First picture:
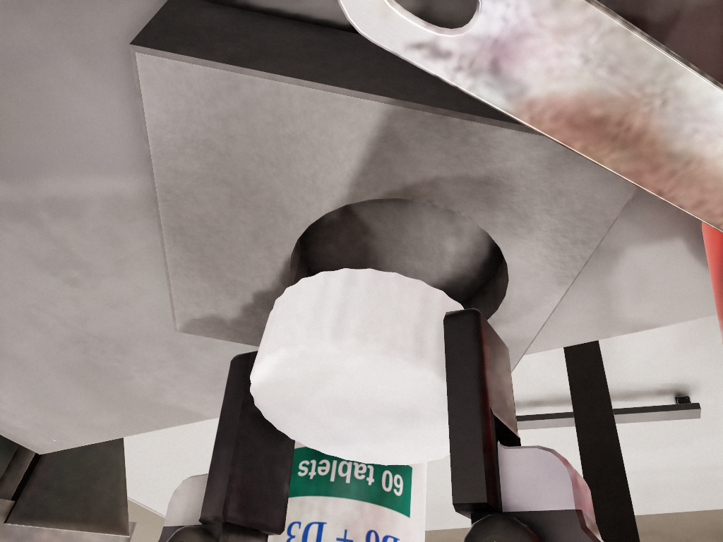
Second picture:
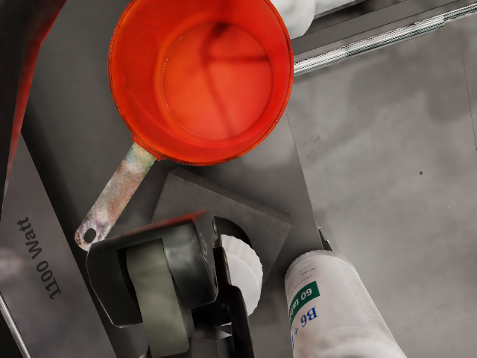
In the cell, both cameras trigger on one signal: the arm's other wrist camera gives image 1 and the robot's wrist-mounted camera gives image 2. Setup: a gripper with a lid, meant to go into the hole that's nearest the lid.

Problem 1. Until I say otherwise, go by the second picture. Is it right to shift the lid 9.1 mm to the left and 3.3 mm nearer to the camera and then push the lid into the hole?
No. Swing the lid's rear end 3° nearer to the camera, pivoting on its leading end. Then make that move, and push it straight in.
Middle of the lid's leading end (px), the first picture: (374, 342)
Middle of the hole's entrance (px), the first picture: (396, 282)
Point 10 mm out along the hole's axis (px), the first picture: (393, 314)
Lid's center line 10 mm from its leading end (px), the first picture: (367, 377)
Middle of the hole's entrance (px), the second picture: (213, 253)
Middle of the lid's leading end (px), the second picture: (222, 271)
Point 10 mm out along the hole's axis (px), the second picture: (211, 260)
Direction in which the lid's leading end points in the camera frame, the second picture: [0.12, -0.26, 0.96]
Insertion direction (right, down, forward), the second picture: [0.10, -0.21, 0.97]
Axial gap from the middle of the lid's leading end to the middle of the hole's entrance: 12.0 mm
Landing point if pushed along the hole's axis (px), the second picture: (225, 261)
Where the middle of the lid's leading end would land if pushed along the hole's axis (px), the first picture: (378, 303)

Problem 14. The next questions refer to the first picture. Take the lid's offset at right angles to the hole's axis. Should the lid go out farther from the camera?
No
